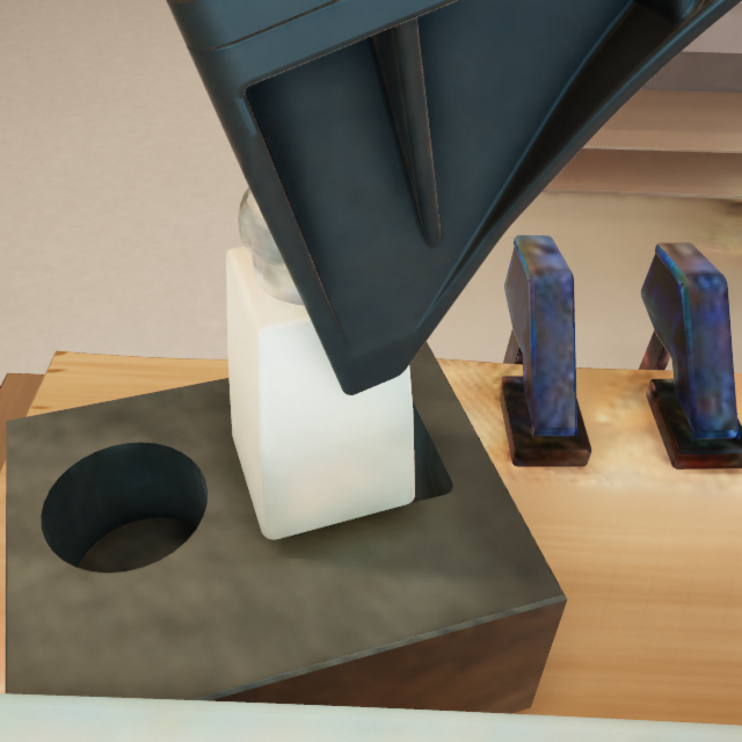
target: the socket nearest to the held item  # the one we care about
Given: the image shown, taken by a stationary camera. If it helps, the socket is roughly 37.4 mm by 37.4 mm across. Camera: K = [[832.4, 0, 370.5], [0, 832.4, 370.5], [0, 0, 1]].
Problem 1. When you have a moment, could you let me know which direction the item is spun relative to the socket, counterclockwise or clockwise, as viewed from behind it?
Counterclockwise
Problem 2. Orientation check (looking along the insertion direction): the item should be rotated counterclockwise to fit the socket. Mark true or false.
False
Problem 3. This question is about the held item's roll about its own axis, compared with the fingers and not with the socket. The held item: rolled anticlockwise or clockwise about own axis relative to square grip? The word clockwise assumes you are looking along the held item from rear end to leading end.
Anticlockwise
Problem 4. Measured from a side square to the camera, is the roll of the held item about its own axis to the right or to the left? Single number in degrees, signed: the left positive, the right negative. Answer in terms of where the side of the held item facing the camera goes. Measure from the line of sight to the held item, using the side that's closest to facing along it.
-14.5
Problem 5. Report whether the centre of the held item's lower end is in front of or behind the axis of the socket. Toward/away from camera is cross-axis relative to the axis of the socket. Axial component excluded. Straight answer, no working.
In front
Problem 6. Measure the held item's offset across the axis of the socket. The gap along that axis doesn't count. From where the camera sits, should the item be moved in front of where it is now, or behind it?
behind
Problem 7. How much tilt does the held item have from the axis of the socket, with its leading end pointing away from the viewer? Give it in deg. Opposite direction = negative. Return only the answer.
-1.1
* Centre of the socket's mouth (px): (358, 451)
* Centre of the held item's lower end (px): (320, 466)
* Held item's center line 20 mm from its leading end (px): (318, 405)
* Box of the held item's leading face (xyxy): [230, 399, 418, 545]
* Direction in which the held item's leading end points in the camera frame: [-0.01, 0.74, 0.67]
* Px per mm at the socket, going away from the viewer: 3.1
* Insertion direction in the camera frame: [-0.02, 0.73, 0.69]
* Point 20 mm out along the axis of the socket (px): (359, 393)
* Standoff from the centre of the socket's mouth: 3 mm
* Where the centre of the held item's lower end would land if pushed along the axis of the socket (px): (321, 475)
